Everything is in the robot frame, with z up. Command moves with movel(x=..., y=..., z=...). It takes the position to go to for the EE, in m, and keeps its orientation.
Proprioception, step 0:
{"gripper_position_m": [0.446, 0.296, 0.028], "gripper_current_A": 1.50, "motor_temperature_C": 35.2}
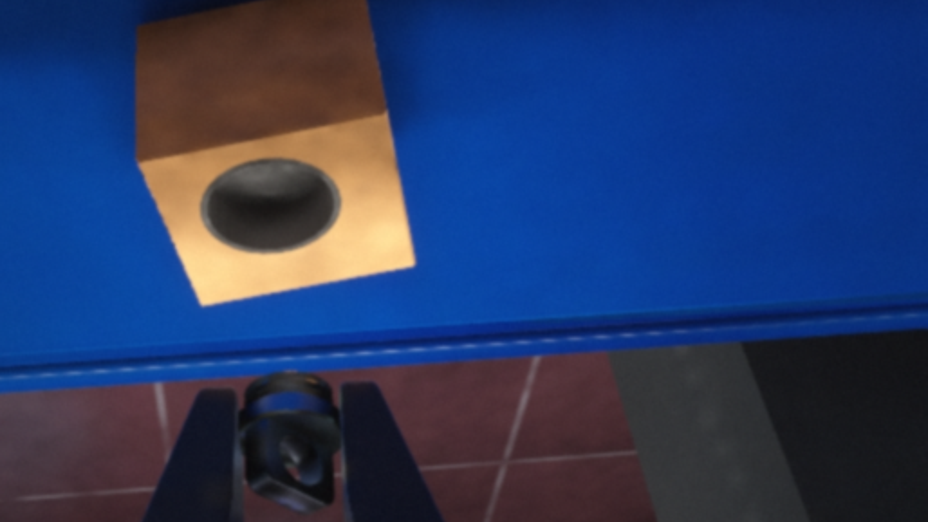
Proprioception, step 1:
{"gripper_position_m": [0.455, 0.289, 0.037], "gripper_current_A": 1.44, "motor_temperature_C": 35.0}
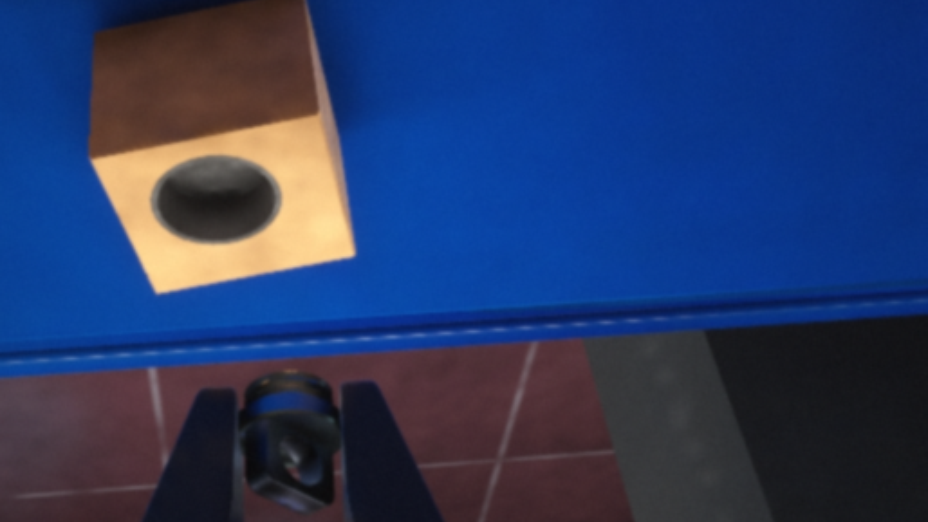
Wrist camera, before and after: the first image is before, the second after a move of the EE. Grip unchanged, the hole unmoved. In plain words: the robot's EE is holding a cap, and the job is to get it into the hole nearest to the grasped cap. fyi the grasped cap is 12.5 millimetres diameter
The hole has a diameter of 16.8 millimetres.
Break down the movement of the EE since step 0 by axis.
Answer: [0.009, -0.007, 0.009]

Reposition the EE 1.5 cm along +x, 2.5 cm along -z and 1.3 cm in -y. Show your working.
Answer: Now at [0.455, 0.289, 0.037]
Move by [0.015, -0.013, -0.025]
x: 0.455 + 0.015 = 0.470
y: 0.289 - 0.013 = 0.276
z: 0.037 - 0.025 = 0.012
Final answer: movel(x=0.470, y=0.276, z=0.012)
